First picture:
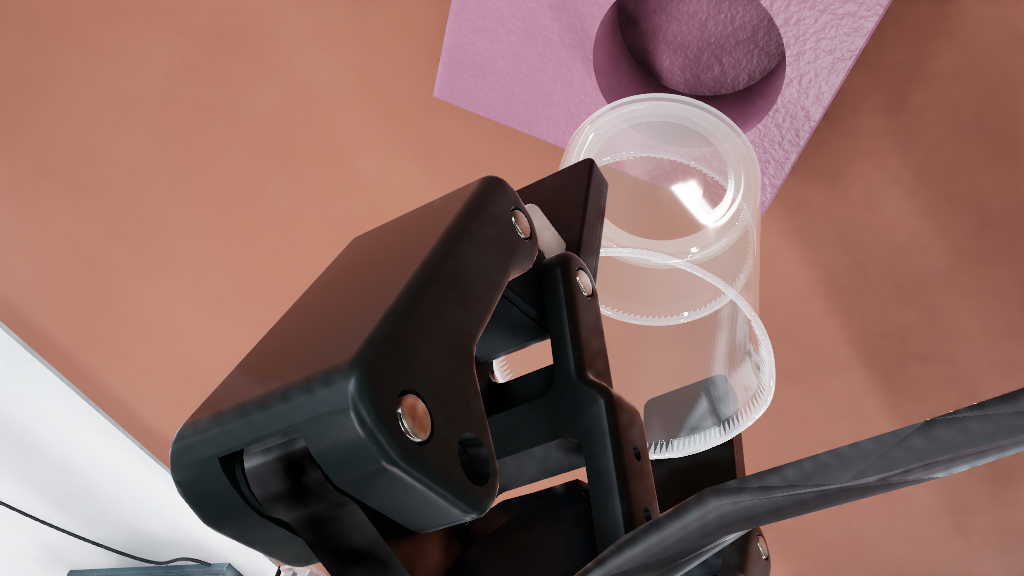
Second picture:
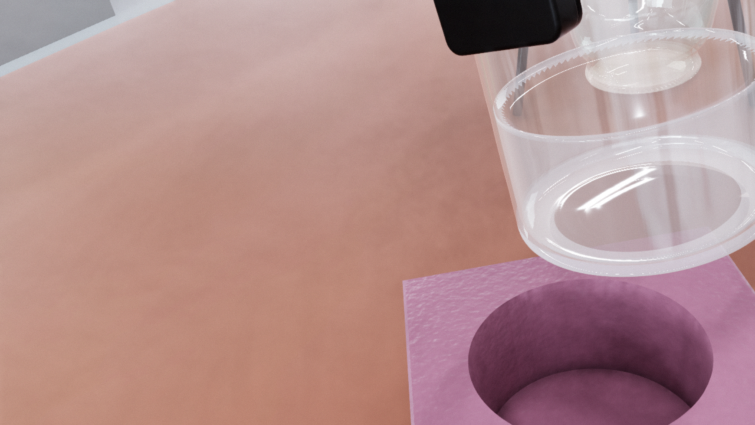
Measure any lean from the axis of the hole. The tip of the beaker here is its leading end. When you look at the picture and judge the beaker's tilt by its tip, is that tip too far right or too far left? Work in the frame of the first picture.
The tip is too far left.
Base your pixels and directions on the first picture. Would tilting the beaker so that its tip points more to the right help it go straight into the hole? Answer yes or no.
yes
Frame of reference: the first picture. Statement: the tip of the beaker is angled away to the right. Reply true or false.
false
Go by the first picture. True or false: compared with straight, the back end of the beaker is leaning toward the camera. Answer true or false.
true
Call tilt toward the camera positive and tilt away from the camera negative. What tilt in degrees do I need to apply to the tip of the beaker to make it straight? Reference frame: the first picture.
+5°
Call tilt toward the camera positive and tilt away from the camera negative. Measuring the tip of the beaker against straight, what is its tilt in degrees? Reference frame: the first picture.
-5°
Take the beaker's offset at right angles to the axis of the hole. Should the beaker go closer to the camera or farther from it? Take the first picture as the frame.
Closer
